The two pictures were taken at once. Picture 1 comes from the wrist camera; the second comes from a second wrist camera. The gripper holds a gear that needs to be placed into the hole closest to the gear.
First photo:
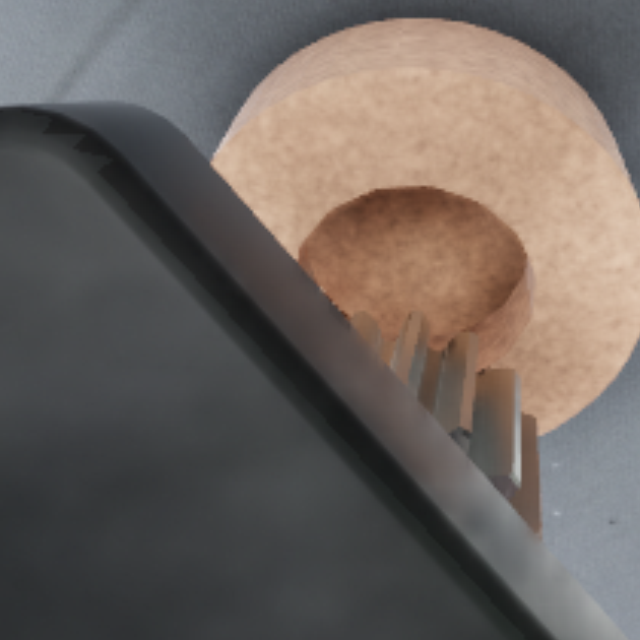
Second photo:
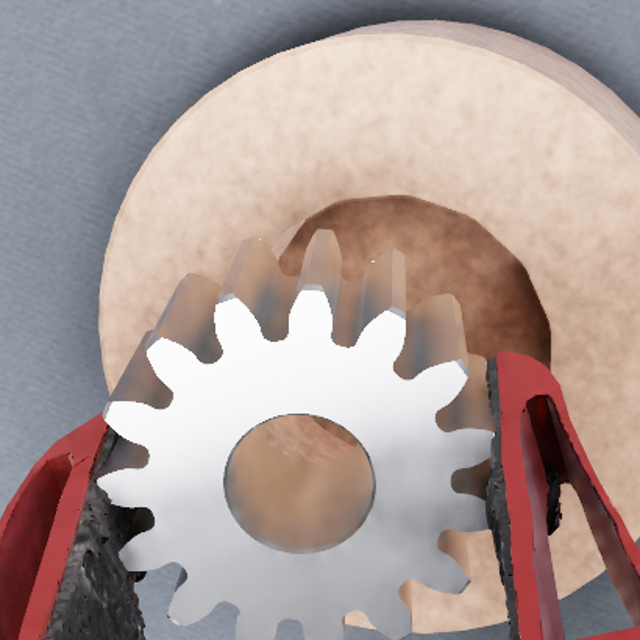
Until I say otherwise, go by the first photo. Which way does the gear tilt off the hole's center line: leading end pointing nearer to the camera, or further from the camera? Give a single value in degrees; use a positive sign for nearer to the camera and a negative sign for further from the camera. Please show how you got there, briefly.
If it were straight, the gear would be seen about 45° from end-on
It's seen about 35° from end-on
Its back end leans 45 - 35 = 10° nearer to the camera, so its leading end points further from the camera
Answer: -10

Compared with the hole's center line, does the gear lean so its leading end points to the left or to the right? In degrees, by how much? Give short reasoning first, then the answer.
Leading end at (398, 432)
10 mm back along its center line: (389, 473)
If it were straight, that would be at (394, 484)
The difference has a component of 5.9 px to the left
At about 7.01 px/mm, that's 5.9 / 7.01 = 0.8 mm
Its back end leans asin(0.8 / 10) = 5° that way, so its leading end points to the right
Answer: right, 5 degrees

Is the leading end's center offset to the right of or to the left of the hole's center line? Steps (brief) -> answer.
Leading end at (398, 432), hole at (413, 292)
Gap along the axis ≈ 31.0 mm
Pushed straight in, it lands at (408, 311)
Its miss has a component of 3.3 px to the left
Scale that way ≈ 5.41 px/mm
Offset = 3.3 / 5.41 = 0.6 mm
Answer: left

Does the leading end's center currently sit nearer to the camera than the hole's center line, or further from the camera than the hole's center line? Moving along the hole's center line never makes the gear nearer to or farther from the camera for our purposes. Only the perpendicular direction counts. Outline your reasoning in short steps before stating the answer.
The first photo: leading end at (398, 432), hole at (413, 292)
The second photo: leading end at (313, 401), hole at (392, 353)
Let g be the gap along the axis, d the offset away from the first photo's camera, and s the offset to the right in the first photo
s ≈ -0.6 mm
In the first photo it looks 21.5 mm out along the axis: 0.58 g + 0.81 d = 21.5
In the second photo it looks -4.3 mm across the axis (right is positive): -1.0 d + 0.05 s = -4.3
Solving: g = 31.1 mm, d = 4.3 mm
Answer: further
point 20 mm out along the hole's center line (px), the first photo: (408, 364)
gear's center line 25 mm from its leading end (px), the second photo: (300, 483)
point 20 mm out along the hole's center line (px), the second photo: (361, 397)
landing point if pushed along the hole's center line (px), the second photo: (369, 333)

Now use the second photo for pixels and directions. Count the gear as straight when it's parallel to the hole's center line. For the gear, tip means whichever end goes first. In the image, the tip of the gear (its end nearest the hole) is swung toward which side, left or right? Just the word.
left

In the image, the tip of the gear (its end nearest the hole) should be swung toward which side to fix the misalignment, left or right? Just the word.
right

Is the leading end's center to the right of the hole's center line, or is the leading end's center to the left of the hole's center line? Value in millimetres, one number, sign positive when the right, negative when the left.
-3.3

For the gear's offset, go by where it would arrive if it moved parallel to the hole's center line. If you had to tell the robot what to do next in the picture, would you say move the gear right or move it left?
I'd say move it right.

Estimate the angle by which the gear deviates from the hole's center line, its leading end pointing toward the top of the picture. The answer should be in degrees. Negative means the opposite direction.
1
